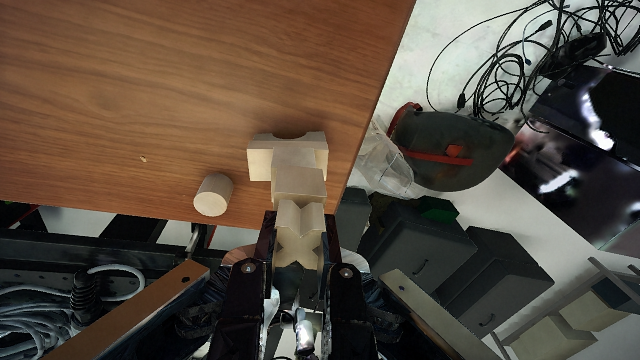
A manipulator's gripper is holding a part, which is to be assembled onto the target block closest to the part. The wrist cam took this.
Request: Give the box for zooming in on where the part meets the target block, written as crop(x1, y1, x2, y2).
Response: crop(250, 180, 350, 280)
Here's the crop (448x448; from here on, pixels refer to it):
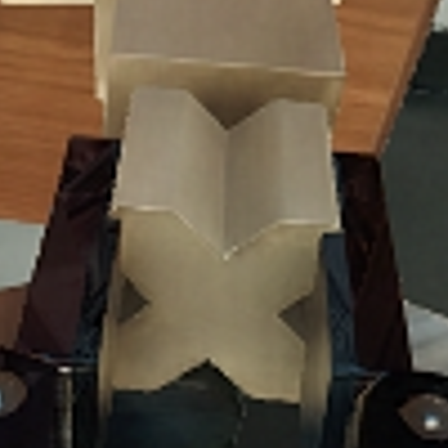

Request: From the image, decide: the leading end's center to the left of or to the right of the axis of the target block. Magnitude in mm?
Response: 1 mm right

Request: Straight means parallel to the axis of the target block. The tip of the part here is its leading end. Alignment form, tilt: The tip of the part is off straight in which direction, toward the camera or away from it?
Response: The tip is off straight by 10° away from the camera.

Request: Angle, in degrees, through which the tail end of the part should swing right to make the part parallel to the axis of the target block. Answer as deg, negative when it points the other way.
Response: 2

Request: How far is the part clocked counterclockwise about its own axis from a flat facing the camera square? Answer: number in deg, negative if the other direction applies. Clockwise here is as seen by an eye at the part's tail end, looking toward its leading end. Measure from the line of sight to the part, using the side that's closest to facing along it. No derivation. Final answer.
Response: -4

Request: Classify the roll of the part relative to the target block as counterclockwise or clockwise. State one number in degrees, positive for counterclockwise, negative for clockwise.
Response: 1

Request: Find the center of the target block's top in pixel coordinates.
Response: (215, 154)

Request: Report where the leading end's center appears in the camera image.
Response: (220, 176)

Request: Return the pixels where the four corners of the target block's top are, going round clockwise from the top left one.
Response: (108, 54), (349, 75), (309, 240), (91, 227)

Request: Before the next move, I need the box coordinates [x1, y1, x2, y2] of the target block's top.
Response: [91, 54, 349, 240]

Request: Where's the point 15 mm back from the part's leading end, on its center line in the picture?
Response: (217, 250)

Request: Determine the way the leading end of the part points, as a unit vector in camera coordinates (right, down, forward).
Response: [-0.05, -0.42, 0.91]

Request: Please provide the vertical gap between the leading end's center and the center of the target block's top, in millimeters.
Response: 4

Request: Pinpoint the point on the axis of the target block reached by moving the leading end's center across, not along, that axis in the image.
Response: (216, 176)

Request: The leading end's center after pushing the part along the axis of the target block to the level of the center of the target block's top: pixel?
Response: (219, 153)
